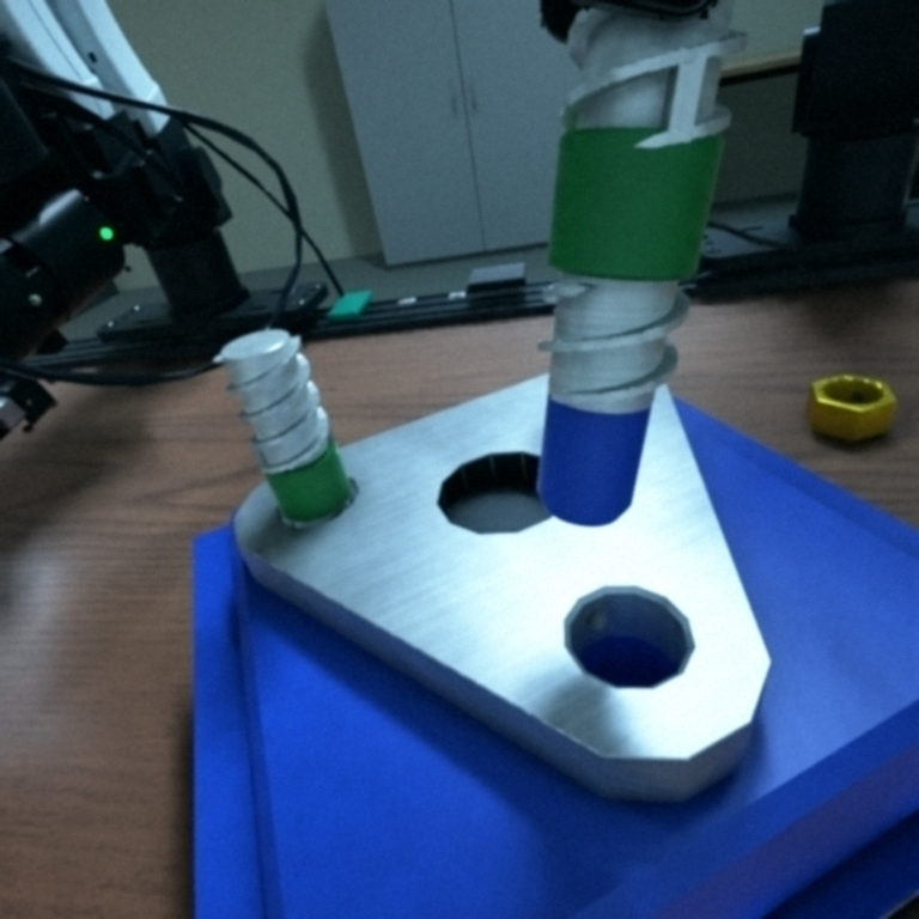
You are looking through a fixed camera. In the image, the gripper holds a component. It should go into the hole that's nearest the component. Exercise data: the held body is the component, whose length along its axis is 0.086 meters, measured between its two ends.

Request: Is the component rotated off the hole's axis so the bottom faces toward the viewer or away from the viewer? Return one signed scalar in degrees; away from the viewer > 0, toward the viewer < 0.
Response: -10

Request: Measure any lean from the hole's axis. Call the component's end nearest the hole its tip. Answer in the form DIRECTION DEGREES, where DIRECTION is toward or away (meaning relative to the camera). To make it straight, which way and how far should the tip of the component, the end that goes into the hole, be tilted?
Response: away 10

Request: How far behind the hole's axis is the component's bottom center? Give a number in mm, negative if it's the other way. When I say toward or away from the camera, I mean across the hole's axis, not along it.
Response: +5.1

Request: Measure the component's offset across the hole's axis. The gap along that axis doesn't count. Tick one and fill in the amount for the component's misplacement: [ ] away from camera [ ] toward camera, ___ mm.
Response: Away from camera, 5.1 mm

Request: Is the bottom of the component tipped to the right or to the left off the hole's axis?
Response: left

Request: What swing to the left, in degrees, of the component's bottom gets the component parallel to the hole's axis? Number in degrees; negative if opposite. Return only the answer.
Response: -10
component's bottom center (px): [581, 507]
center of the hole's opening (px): [626, 632]
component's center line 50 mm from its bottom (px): [633, 178]
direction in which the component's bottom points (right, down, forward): [-0.04, 0.89, 0.45]
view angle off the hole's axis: 37°
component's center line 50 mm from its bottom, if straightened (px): [563, 189]
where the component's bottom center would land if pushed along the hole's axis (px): [587, 609]
